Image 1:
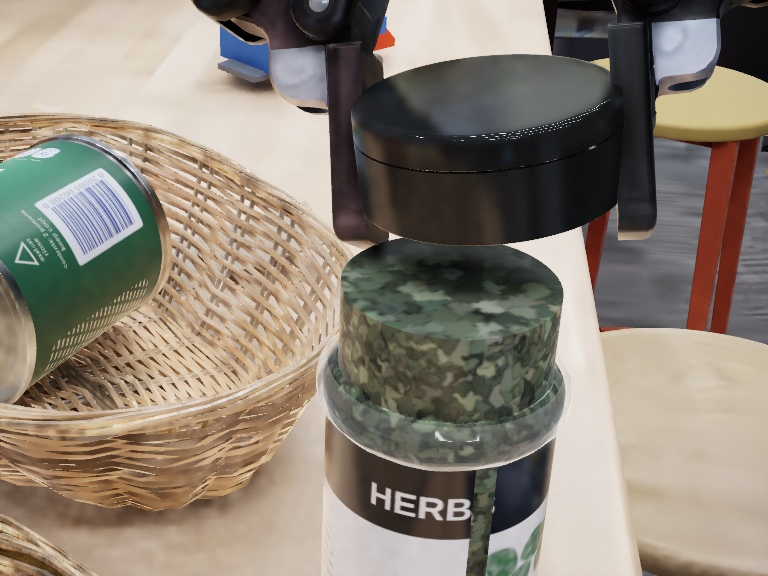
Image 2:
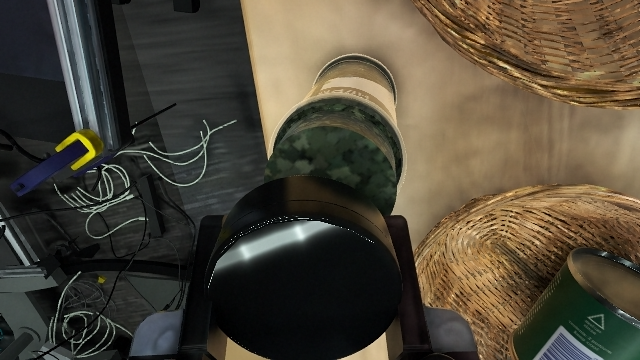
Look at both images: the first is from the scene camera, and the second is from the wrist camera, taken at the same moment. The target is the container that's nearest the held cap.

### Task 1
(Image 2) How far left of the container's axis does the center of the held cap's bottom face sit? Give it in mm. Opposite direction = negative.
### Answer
1.7
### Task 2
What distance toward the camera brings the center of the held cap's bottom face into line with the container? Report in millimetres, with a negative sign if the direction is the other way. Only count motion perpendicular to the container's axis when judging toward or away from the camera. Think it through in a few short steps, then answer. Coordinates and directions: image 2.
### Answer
Image 2: leading end at (305, 250), container at (328, 190)
Image 1: leading end at (492, 191), container at (451, 283)
Let g be the gap along the axis, d the offset away from image 2's camera, and s the offset to the right in image 2
s ≈ -1.7 mm
In image 2 it looks 19.0 mm out along the axis: 0.48 g + 0.88 d + 0.01 s = 19.0
In image 1 it looks 18.0 mm out along the axis: 0.89 g + 0.44 d + 0.15 s = 18.0
Solving: g = 13.5 mm, d = 14.3 mm
Final answer: 14.3
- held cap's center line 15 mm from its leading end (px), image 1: (486, 115)
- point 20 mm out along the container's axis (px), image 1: (460, 183)
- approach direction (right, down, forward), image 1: [-0.05, 0.88, 0.47]
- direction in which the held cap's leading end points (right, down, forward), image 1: [0.11, 0.89, 0.44]
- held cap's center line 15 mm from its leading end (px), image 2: (304, 286)
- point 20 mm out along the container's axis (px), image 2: (319, 225)
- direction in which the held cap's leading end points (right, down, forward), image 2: [-0.01, -0.45, 0.90]
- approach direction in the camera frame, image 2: [0.15, -0.44, 0.89]
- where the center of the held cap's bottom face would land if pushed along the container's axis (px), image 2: (313, 225)
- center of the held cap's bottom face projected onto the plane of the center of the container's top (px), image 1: (486, 254)
